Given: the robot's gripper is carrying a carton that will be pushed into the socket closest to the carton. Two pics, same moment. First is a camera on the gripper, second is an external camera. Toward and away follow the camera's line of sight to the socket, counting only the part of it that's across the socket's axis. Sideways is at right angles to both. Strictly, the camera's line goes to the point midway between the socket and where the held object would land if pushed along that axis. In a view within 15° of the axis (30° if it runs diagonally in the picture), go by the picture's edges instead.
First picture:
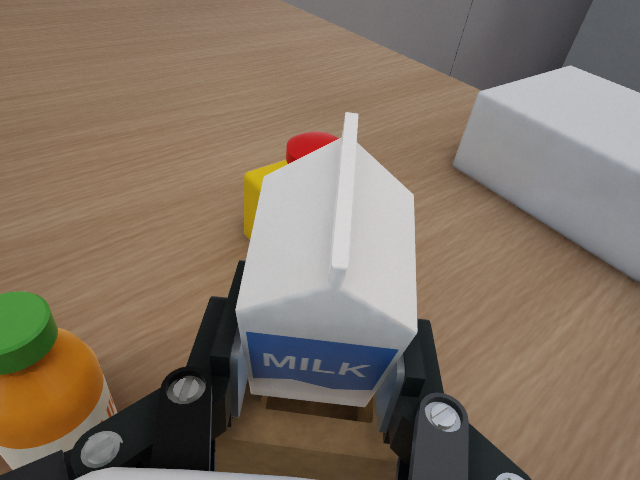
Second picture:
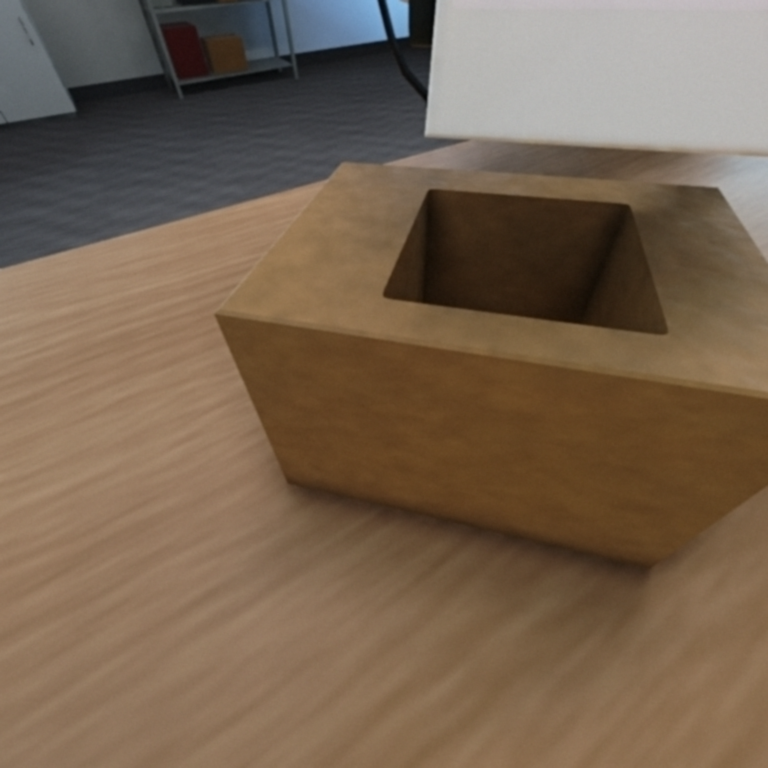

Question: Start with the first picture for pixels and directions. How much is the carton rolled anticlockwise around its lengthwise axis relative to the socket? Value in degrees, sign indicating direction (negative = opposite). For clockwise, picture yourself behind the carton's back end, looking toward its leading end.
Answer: +1
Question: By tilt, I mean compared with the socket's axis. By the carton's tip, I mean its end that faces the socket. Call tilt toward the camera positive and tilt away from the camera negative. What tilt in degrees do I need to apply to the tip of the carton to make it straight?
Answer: +16°
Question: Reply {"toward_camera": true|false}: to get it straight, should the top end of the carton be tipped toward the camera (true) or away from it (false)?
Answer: {"toward_camera": false}
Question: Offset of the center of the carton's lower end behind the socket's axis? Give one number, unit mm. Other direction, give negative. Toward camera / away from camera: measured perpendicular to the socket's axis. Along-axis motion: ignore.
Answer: -2.8
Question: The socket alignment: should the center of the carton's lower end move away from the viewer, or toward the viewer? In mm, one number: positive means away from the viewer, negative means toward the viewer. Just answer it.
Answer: +2.8
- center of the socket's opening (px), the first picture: (320, 366)
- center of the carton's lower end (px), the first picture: (313, 345)
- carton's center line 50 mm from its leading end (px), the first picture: (325, 286)
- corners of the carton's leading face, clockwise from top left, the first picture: (268, 290), (369, 302), (365, 408), (250, 394)
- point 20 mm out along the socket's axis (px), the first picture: (326, 337)
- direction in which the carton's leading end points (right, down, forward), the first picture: [-0.08, 0.54, 0.84]
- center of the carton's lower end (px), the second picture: (574, 142)
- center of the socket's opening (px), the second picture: (520, 245)
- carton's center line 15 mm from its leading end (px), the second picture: (606, 16)
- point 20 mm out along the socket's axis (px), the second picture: (550, 123)
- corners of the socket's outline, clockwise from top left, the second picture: (428, 188), (629, 203), (670, 336), (380, 298)
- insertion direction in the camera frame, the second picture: [0.03, 0.67, 0.75]
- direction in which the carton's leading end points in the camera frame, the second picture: [-0.04, 0.84, 0.55]
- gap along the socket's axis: 16.9 mm
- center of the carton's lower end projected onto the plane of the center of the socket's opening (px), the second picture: (545, 240)
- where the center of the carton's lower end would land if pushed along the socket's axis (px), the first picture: (309, 370)
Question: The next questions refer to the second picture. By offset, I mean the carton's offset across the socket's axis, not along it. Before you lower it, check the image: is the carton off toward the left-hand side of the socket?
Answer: No
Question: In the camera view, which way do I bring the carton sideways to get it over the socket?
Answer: To the left
